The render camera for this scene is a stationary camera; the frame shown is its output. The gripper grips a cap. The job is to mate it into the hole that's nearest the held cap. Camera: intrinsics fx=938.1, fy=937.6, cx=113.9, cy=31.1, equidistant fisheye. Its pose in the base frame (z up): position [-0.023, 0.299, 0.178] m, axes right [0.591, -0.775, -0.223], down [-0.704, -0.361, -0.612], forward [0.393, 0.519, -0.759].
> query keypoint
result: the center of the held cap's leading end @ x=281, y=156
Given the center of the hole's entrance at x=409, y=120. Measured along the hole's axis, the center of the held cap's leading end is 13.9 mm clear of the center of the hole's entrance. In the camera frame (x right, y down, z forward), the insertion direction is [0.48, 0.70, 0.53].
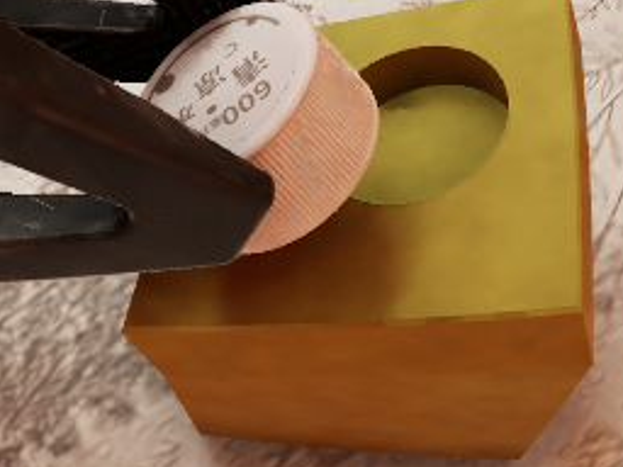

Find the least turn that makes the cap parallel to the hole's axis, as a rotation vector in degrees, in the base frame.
[9, 6, -2]

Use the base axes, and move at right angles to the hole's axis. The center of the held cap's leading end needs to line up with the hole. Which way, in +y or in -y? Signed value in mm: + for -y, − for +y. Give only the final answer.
+4

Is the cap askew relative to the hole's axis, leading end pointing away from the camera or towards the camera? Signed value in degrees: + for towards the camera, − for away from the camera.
+3

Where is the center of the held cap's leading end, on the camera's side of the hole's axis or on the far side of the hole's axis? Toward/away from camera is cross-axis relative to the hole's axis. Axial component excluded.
camera's side

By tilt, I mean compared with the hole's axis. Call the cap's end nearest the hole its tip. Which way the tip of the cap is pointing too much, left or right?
It points too much to the right.

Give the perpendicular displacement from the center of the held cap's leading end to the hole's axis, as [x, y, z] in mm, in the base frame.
[19.5, -4.4, 1.6]

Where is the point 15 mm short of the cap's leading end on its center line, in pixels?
x=215, y=88

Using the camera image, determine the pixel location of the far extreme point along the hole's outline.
x=374, y=61

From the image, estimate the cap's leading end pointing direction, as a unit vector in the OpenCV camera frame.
[0.63, 0.63, 0.45]

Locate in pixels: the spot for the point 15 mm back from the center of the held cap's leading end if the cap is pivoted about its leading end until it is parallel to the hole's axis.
x=235, y=80

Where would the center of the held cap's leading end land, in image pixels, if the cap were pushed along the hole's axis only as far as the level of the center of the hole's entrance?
x=316, y=217

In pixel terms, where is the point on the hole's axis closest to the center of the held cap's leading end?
x=381, y=55

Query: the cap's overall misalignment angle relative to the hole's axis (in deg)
11°
